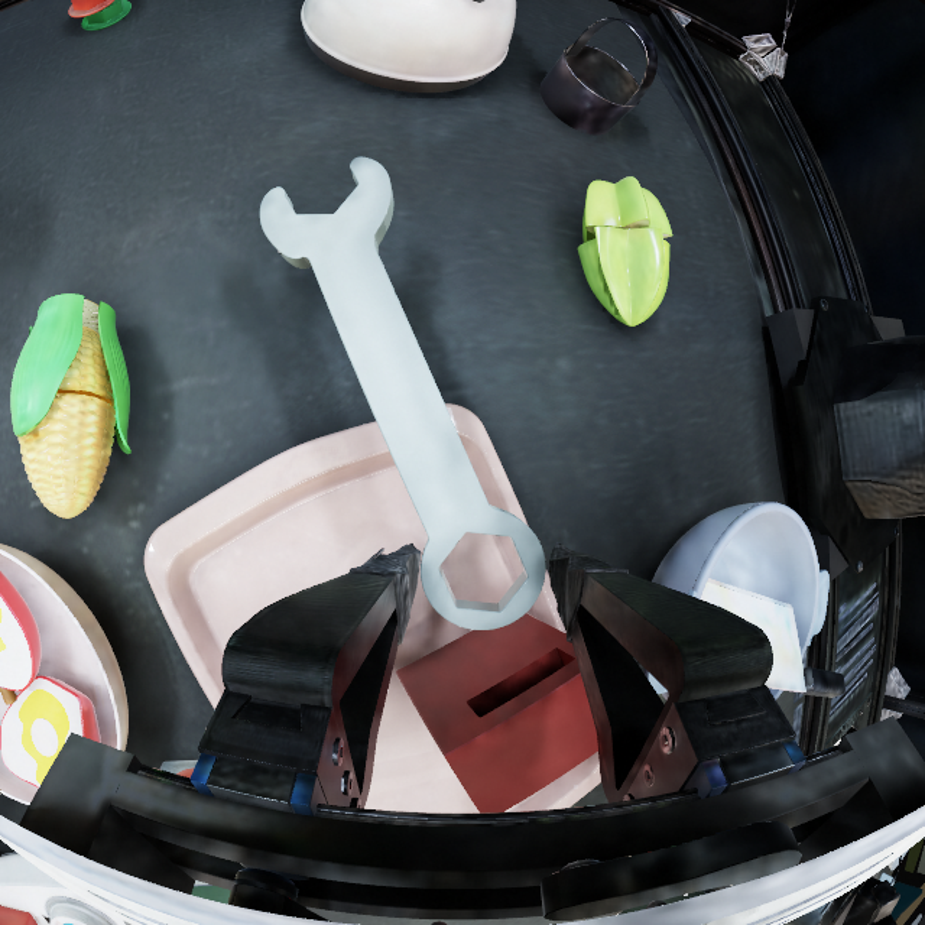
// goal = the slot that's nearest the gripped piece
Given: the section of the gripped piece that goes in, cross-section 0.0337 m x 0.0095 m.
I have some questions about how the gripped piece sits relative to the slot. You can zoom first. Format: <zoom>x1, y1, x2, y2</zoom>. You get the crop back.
<zoom>190, 365, 750, 925</zoom>
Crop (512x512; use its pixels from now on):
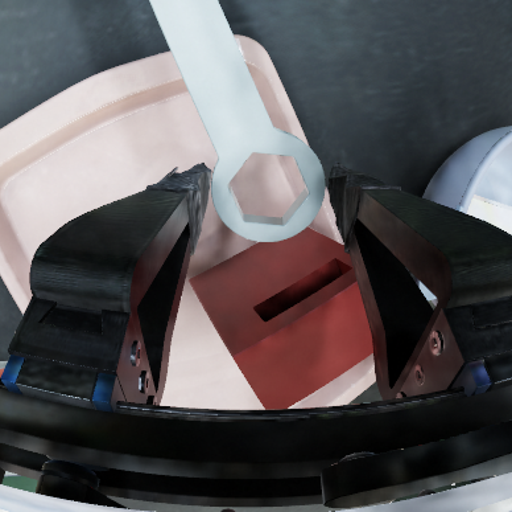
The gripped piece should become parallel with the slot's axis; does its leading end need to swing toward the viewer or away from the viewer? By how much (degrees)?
3° away
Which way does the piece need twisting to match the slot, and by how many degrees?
Counterclockwise, 17°
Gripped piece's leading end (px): (289, 232)
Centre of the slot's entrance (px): (302, 289)
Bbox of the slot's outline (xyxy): [252, 257, 353, 322]
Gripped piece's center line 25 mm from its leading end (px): (260, 168)
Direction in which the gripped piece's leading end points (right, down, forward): [0.41, 0.91, 0.03]
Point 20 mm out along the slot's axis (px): (282, 244)
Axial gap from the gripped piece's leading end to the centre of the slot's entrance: 23.2 mm
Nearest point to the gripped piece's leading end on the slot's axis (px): (279, 237)
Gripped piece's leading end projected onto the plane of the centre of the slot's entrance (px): (312, 284)
